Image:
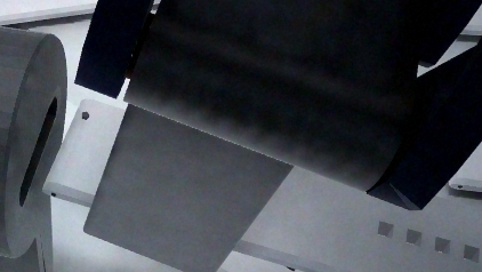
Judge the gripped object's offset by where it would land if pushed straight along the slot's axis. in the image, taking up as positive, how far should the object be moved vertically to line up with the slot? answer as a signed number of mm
-1.4 mm
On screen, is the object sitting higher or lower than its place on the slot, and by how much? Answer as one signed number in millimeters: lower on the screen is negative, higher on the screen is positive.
+1.4 mm
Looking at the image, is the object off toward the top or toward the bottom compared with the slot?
It's off toward the top of the image.
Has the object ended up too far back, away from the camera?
Yes
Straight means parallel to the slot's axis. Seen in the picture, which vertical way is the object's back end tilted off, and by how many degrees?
Down, 6°
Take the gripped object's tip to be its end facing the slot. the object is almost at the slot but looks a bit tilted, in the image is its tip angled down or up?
its tip is angled up.
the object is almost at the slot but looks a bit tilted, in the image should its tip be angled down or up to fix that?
its tip should be angled down.
